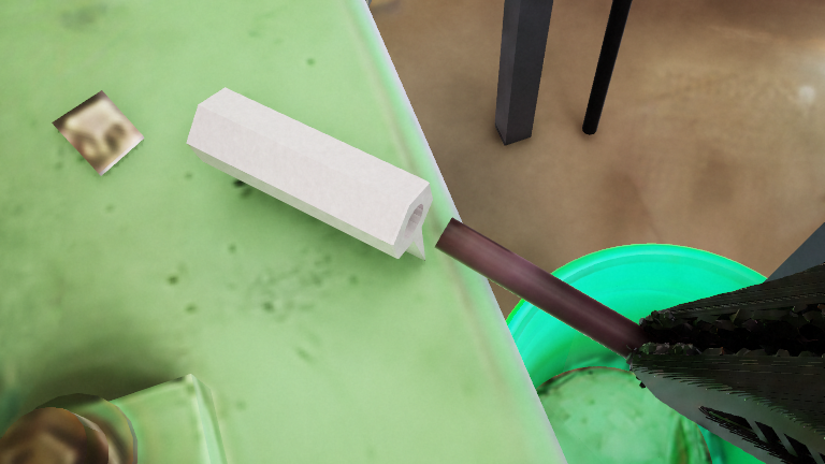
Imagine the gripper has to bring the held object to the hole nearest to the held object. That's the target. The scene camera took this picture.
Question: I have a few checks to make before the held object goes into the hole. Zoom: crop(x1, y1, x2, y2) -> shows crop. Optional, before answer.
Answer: crop(360, 140, 570, 350)
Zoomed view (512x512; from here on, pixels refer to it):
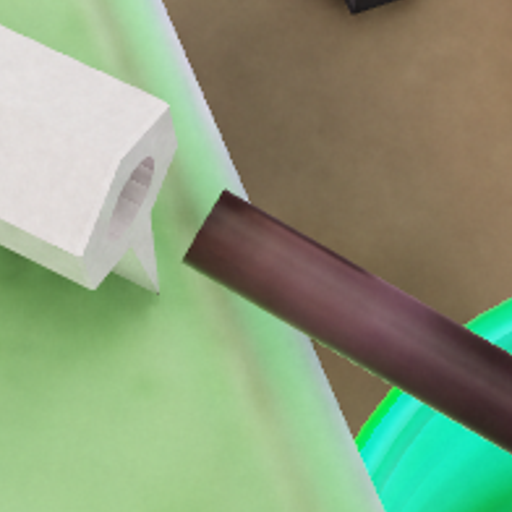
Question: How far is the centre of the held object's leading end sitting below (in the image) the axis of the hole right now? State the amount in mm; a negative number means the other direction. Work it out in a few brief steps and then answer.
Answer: Leading end at (202, 225), hole at (131, 198)
Gap along the axis ≈ 7.5 mm
Pushed straight in, it lands at (128, 190)
Its miss has a component of 6.7 px up in the image
Scale that way ≈ 11.14 px/mm
Offset = 6.7 / 11.14 = 0.6 mm
Answer: -0.6
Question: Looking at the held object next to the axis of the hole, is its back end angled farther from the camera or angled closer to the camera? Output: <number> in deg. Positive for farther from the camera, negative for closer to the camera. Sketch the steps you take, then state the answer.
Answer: If it were straight, the held object would be seen about 77° from end-on
It's seen about 88° from end-on
Its back end leans 88 - 77 = 11° farther from the camera, so its leading end points closer to the camera
Answer: 11
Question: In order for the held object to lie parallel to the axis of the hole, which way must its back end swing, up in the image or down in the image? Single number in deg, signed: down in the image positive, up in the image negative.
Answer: -4
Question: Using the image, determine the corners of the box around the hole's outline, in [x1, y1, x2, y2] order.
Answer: [108, 156, 154, 241]
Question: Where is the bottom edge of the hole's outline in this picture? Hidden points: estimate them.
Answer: (110, 242)
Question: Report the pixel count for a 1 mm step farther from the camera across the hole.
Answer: 2.9
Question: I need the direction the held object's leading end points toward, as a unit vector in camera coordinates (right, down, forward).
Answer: [-0.86, -0.50, 0.07]
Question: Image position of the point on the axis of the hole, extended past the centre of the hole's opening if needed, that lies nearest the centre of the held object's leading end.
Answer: (204, 234)
